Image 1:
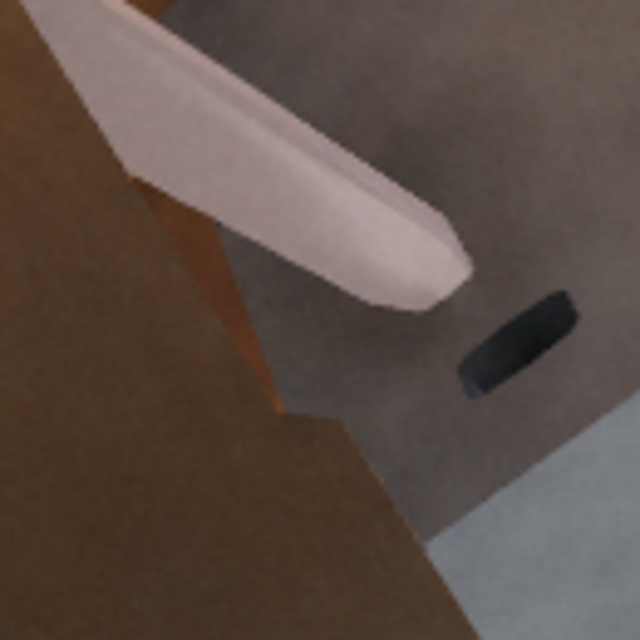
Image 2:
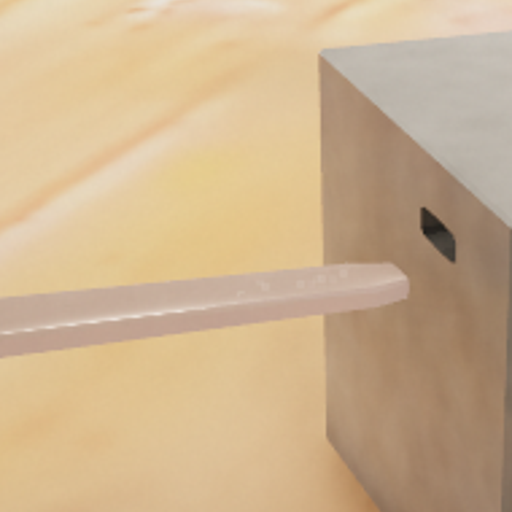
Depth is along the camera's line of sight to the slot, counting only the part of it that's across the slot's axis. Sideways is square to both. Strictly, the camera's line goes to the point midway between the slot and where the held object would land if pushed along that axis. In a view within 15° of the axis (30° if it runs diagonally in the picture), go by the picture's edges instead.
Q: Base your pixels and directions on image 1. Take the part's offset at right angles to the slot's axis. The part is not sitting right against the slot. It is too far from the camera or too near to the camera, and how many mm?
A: Too far from the camera, by 3 mm.

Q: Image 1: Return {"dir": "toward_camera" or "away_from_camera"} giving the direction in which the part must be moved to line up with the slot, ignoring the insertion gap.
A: {"dir": "toward_camera"}

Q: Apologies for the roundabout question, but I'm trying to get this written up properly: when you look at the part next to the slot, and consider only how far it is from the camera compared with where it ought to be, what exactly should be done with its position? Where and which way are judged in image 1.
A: Move it closer to the camera

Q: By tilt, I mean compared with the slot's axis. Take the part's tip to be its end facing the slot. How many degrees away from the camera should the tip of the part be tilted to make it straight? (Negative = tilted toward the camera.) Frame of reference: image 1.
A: -4°

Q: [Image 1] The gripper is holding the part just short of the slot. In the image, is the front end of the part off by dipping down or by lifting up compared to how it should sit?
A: up

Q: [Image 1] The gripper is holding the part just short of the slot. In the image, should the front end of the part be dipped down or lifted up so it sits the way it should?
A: down

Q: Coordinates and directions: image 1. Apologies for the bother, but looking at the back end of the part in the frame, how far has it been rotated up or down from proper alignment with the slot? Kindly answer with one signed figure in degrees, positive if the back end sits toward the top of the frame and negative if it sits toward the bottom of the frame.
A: -4°
